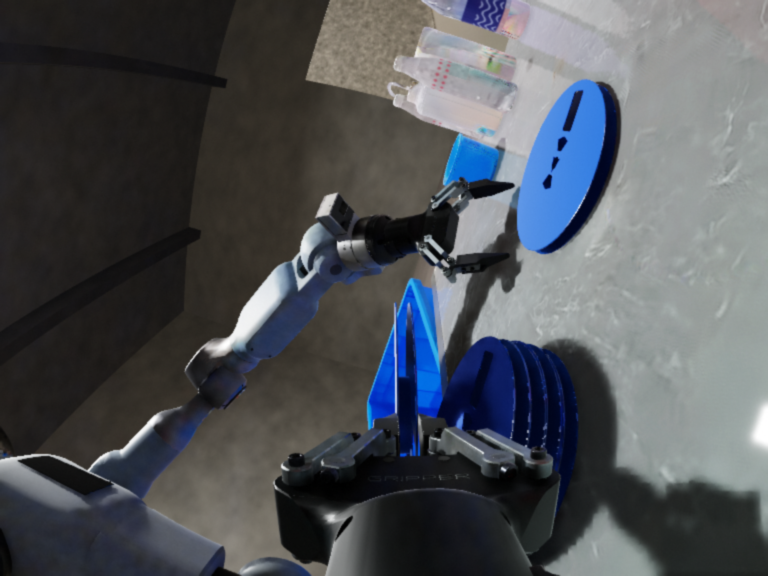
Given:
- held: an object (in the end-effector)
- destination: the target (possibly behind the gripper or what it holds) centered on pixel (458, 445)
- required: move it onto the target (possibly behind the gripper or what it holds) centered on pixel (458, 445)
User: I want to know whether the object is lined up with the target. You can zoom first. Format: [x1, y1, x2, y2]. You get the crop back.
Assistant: [280, 146, 710, 576]
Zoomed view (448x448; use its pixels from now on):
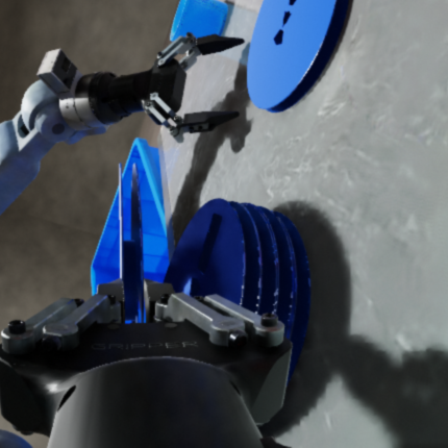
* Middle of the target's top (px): [185, 312]
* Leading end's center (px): [136, 280]
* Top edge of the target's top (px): [210, 199]
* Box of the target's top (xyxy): [146, 198, 243, 428]
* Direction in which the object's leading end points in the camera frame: [1.00, -0.01, -0.02]
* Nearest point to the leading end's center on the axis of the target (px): [133, 300]
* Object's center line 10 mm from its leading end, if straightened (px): [123, 277]
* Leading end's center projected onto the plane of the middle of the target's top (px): [186, 291]
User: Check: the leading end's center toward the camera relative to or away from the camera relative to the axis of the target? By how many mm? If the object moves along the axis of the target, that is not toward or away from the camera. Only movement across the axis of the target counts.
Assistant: Hard to tell from this view: somewhere between 6 mm away and 17 mm away. I'd look again from closer, or from another side.
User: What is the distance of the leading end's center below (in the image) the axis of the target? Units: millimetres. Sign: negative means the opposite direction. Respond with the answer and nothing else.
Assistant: -15
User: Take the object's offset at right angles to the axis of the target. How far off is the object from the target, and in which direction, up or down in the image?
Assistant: 15 mm up
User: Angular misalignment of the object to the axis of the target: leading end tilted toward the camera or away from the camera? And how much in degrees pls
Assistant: Toward, 9°
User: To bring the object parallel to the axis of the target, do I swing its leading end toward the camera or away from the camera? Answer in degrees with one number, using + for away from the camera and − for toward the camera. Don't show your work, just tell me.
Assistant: 9
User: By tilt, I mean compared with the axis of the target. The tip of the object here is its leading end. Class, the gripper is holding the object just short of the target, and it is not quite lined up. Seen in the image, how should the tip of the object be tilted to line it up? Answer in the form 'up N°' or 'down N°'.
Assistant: down 15°
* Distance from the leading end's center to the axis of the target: 18 mm
